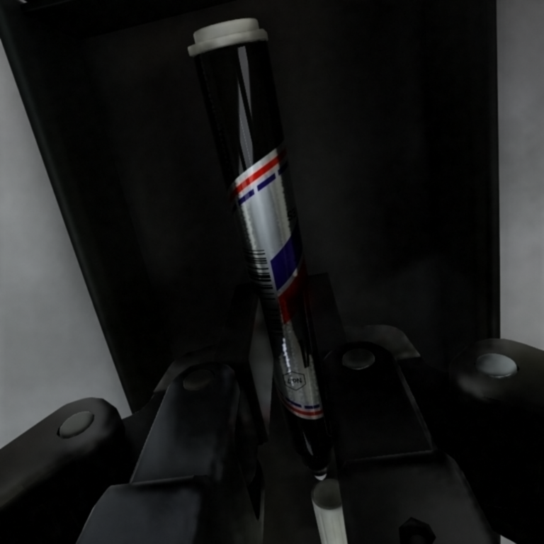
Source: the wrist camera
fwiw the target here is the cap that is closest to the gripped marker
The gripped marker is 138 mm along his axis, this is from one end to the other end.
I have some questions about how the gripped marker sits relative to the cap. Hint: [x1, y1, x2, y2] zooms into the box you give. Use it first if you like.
[230, 394, 380, 544]
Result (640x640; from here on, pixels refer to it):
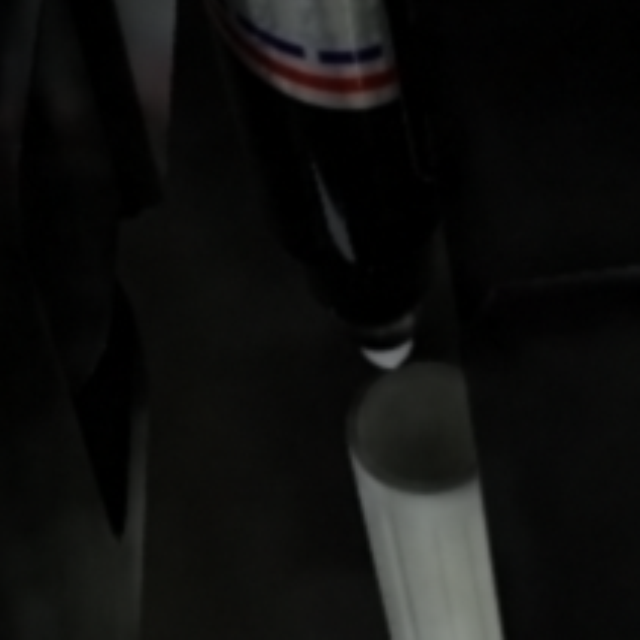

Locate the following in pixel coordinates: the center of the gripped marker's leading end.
(390, 360)

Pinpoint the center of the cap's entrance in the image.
(425, 419)

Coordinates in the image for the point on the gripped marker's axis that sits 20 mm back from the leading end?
(355, 197)

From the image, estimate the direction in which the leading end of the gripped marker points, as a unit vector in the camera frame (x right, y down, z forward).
[0.19, 0.87, 0.45]

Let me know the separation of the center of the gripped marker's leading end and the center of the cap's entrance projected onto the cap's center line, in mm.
7.1

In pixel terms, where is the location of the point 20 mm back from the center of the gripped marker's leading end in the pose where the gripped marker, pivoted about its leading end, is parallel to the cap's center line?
(352, 166)

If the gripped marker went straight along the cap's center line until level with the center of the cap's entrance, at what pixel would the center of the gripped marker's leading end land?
(403, 425)

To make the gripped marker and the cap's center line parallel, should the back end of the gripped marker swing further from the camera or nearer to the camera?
further

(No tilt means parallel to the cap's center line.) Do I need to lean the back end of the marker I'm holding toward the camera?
No.
